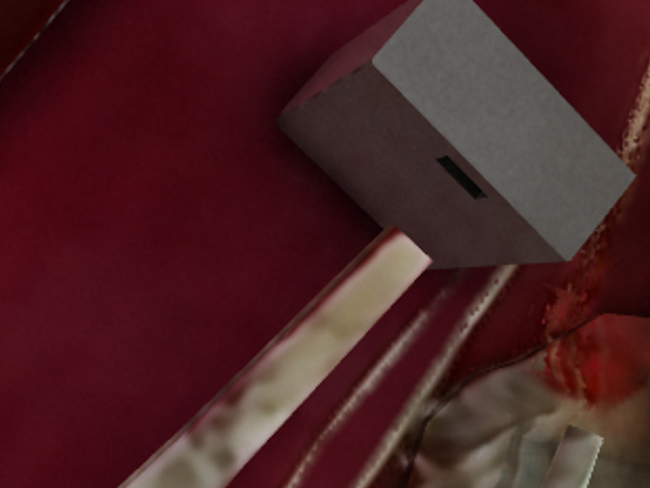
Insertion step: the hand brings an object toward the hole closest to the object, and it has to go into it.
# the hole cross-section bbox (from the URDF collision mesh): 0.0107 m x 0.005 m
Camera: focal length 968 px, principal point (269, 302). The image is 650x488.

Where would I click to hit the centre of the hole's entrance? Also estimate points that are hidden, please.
(461, 177)
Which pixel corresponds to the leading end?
(411, 241)
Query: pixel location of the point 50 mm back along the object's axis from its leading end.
(207, 456)
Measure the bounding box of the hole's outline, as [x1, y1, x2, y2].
[434, 155, 488, 199]
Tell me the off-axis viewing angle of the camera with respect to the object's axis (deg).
86 degrees
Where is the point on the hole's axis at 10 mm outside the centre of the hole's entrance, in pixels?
(427, 218)
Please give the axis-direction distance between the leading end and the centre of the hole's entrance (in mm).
18.7 mm
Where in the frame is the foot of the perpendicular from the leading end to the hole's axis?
(398, 254)
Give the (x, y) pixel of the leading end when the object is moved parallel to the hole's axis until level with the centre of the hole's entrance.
(478, 160)
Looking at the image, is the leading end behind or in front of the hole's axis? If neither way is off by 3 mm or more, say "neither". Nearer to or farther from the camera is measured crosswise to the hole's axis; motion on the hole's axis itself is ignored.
in front
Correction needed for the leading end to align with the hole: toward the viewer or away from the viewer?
away
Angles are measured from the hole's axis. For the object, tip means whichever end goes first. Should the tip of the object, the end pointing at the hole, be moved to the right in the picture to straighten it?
No
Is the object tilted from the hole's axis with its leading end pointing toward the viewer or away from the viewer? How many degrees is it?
toward, 15 degrees
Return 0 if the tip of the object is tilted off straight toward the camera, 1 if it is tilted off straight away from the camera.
0
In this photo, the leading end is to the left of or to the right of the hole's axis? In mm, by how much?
right, 0.3 mm
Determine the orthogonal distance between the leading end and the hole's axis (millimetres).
10.5 mm
